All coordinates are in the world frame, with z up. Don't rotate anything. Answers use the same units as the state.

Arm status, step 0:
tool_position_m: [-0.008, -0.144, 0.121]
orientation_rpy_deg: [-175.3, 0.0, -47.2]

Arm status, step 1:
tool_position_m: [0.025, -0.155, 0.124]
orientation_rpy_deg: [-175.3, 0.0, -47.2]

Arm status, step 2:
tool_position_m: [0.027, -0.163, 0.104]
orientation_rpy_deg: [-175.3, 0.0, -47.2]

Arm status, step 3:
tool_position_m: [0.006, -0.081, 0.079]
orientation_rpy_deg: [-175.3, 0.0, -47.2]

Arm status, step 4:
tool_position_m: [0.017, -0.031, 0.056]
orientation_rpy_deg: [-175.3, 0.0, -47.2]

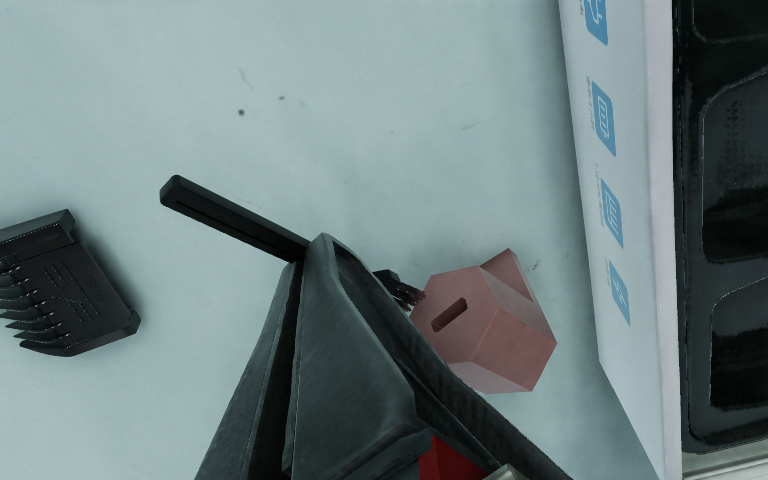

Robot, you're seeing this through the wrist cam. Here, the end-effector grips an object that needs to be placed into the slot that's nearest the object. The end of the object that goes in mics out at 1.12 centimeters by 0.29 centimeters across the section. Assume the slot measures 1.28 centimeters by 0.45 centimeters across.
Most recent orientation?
[-175.3, 0.0, -47.2]
